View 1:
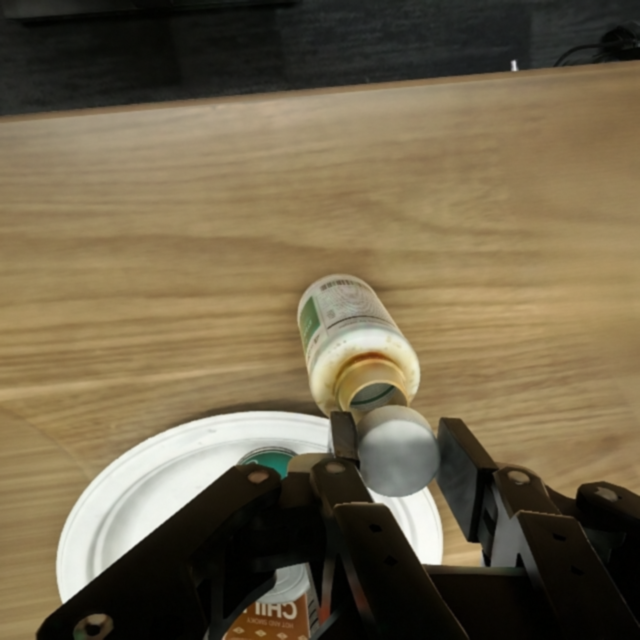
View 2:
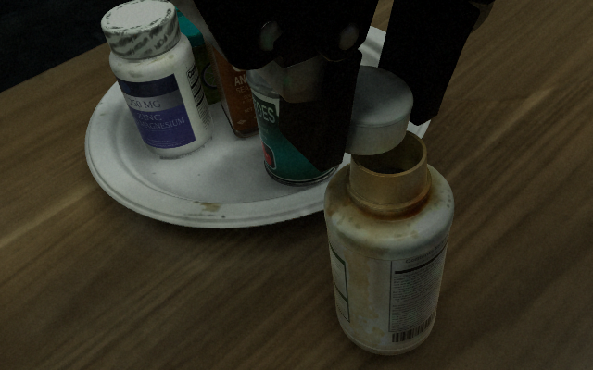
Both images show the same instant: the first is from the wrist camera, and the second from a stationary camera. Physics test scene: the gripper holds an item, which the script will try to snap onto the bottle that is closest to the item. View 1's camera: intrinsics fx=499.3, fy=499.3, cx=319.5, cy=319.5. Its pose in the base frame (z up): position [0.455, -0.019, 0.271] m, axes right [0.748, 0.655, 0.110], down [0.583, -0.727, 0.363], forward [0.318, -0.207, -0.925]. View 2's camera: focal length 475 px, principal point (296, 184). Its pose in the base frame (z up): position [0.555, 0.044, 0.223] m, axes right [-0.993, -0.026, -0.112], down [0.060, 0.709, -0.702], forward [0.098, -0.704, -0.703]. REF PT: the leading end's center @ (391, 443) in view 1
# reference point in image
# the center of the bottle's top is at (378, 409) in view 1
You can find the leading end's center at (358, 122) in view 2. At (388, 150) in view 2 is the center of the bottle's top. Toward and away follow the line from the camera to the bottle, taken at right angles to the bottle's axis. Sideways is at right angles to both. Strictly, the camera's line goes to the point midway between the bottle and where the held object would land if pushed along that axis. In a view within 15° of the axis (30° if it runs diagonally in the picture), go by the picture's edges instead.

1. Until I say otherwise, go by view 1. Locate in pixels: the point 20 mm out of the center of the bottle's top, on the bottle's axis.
(392, 444)
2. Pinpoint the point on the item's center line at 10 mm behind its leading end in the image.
(397, 458)
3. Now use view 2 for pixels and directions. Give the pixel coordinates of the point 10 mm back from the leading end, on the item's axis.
(364, 96)
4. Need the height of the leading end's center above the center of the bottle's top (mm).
7.5 mm
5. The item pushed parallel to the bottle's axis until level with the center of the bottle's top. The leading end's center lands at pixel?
(359, 142)
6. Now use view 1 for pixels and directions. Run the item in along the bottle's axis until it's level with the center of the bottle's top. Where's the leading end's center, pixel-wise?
(386, 430)
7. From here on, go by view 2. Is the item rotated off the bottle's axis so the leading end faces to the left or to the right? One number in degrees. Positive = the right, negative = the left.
-10
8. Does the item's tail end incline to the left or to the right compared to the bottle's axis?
right
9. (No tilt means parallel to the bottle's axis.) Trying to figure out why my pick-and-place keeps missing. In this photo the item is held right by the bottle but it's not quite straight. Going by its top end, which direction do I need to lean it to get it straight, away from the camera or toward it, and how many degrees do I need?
Away from the camera, 4°
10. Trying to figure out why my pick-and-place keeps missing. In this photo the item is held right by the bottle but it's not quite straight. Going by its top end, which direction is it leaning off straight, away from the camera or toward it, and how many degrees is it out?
Toward the camera, 4°
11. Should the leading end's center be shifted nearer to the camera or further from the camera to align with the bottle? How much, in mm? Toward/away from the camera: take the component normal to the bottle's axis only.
nearer, 3.8 mm
